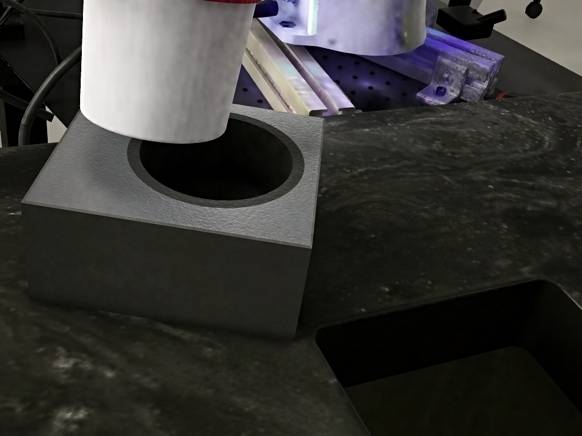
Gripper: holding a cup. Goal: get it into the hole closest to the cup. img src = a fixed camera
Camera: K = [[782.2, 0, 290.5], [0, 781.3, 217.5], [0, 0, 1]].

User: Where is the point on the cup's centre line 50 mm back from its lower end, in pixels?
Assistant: (168, 12)

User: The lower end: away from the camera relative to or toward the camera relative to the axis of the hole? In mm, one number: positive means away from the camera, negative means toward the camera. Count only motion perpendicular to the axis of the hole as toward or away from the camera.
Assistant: 9.9

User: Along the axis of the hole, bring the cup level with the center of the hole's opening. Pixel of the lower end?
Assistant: (153, 139)

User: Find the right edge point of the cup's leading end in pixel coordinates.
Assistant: (225, 130)

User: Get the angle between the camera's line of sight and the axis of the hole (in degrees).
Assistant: 57 degrees

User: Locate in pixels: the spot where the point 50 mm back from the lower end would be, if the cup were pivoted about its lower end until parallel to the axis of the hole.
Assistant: (157, 19)

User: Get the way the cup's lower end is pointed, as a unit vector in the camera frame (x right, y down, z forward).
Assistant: [-0.20, 0.90, 0.39]

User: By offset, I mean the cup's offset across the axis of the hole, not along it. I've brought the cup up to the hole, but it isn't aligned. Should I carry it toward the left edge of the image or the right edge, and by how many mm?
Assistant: The right edge, 30.6 mm

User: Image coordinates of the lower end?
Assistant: (154, 118)

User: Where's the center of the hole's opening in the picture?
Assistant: (217, 155)

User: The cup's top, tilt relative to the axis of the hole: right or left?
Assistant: Right

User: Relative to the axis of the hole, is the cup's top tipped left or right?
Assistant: Right

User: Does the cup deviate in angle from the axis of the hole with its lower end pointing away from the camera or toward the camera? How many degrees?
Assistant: Toward, 13 degrees

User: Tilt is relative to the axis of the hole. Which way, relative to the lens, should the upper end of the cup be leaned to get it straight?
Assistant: Toward the lens

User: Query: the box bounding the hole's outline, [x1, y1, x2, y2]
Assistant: [139, 116, 292, 200]

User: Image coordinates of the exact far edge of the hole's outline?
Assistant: (217, 116)
